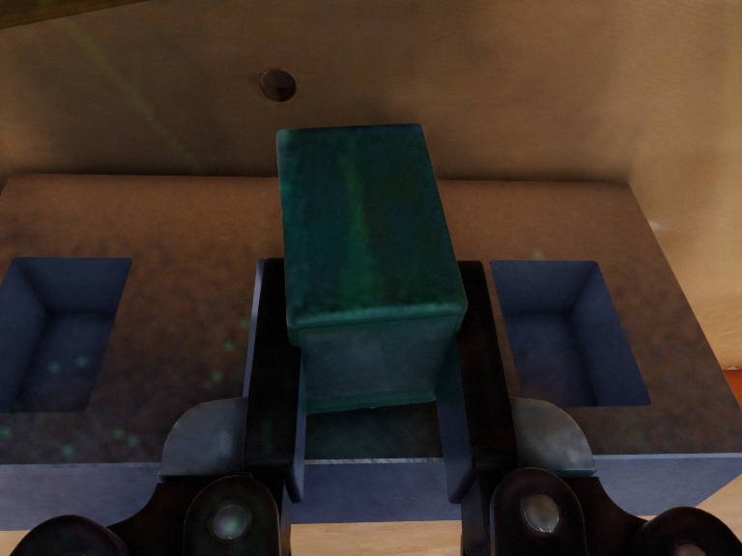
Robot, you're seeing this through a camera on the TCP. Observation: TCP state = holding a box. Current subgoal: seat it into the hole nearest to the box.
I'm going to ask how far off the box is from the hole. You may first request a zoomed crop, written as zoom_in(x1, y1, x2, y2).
zoom_in(70, 30, 500, 460)
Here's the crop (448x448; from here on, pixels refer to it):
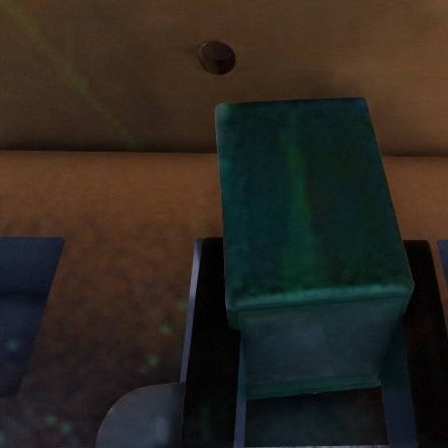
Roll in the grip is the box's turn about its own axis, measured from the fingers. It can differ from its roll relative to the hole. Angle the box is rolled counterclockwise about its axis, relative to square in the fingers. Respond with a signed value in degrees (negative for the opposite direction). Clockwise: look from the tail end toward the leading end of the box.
5.4
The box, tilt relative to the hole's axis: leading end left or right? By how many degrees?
Right, 0.9°
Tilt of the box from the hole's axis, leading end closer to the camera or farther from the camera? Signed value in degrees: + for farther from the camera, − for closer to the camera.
5.5
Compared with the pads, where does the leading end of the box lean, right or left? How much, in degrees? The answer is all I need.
Right, 0.8°
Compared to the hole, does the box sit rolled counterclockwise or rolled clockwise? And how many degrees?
Counterclockwise, 5.3°
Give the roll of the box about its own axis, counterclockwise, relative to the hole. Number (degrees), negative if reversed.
5.3
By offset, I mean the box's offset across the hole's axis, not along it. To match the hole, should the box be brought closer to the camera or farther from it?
Farther
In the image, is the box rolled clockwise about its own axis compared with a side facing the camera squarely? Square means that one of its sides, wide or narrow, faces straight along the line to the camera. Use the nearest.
No
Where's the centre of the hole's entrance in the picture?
(253, 308)
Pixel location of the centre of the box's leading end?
(299, 305)
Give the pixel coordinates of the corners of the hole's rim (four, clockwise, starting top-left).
(195, 237), (313, 238), (321, 394), (176, 395)
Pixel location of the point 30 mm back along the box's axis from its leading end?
(303, 216)
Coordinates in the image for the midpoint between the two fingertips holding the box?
(312, 265)
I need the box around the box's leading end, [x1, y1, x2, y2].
[230, 224, 381, 404]
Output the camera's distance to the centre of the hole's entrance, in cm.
13.4 cm
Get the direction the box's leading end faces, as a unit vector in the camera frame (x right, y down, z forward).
[-0.04, 0.57, 0.82]
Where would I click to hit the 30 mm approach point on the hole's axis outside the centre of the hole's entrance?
(249, 213)
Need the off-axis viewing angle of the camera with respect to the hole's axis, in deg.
35.5°
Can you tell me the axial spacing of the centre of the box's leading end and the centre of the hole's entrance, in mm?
5 mm
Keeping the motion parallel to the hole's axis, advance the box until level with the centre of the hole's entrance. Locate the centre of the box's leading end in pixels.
(298, 319)
